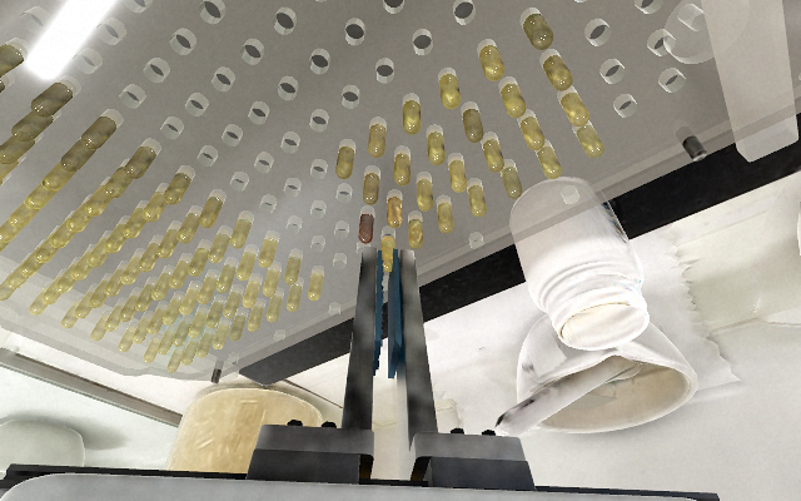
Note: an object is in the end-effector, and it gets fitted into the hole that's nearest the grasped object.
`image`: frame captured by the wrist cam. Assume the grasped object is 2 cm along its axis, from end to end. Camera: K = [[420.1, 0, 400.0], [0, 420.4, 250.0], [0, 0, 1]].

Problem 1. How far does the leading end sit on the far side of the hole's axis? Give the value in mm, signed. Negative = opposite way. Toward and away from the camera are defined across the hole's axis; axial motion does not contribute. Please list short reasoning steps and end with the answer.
Leading end at [388, 237], hole at [388, 238]
Gap along the axis ≈ 4.7 mm
Pushed straight in, it lands at [388, 230]
Its miss has a component of 7.9 px towards the camera
Scale that way ≈ 1.56 px/mm
Offset = 7.9 / 1.56 = 5.1 mm
Answer: -5.1
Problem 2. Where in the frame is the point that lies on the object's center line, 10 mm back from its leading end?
[387, 254]
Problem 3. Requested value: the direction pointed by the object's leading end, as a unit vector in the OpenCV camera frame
[0.00, -0.72, 0.70]
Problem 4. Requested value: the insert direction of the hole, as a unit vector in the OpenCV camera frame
[0.00, -0.72, 0.69]
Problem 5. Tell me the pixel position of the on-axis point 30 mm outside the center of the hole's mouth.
[386, 289]
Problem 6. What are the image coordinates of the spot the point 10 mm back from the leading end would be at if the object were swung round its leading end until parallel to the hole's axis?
[387, 254]
